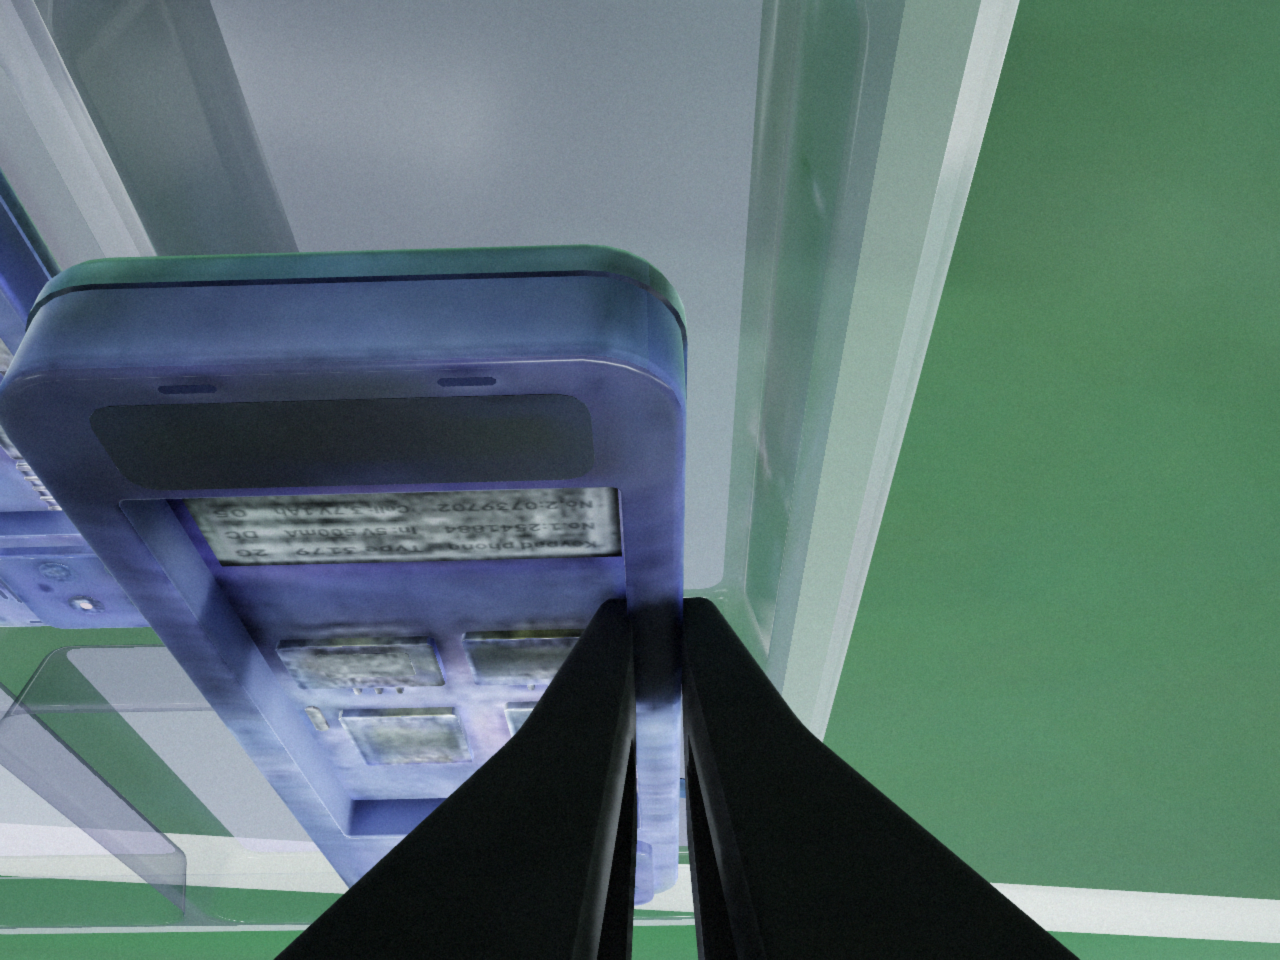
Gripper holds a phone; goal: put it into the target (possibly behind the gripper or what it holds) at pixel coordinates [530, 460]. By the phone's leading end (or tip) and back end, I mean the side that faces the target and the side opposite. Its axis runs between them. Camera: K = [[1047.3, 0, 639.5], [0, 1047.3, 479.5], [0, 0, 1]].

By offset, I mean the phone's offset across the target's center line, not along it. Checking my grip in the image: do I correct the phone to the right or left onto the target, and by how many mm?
Right, 4.0 mm

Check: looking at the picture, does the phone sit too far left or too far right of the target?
Too far left

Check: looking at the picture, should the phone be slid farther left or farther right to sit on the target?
Farther right

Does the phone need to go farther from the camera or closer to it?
Farther from the camera, by 5.0 mm.

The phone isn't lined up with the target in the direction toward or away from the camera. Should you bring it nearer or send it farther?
Farther

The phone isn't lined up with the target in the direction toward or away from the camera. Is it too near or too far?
Too near
